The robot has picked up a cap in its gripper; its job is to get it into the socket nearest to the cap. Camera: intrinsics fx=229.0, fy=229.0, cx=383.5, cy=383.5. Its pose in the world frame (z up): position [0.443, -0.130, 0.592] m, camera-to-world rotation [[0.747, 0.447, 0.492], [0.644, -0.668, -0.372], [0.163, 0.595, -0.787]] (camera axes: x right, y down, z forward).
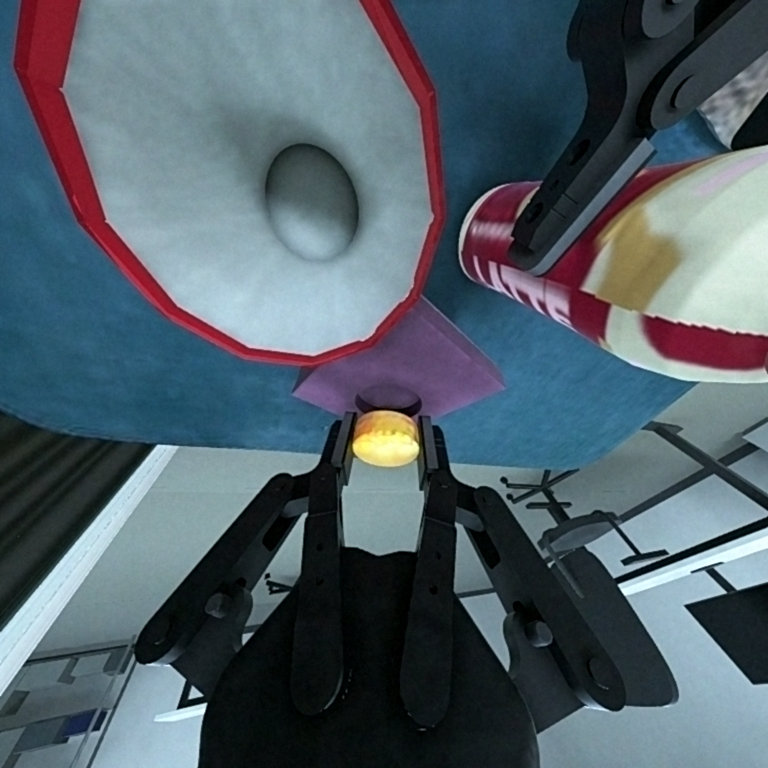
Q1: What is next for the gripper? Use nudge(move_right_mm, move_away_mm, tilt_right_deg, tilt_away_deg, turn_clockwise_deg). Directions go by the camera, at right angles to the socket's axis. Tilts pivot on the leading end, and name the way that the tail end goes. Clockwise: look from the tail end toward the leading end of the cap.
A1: nudge(0.2, -3.2, -1, 10, 0)

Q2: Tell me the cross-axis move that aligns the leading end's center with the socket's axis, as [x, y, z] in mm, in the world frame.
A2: [-1.9, 2.4, 0.9]

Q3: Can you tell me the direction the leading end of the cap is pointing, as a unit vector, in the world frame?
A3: [0.11, 0.21, -0.97]

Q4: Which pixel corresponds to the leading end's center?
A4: (386, 428)

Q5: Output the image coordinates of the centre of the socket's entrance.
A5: (388, 404)

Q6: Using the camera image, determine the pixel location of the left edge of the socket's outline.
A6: (354, 402)

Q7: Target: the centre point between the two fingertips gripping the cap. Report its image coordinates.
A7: (386, 430)

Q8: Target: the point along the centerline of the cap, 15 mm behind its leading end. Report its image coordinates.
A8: (384, 449)

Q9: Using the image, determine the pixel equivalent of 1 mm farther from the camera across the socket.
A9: 0.8

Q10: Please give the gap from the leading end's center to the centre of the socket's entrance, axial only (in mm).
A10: 16 mm

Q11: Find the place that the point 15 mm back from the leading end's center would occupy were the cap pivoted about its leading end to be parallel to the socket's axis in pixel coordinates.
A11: (384, 451)

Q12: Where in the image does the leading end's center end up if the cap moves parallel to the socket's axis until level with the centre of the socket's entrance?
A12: (387, 407)
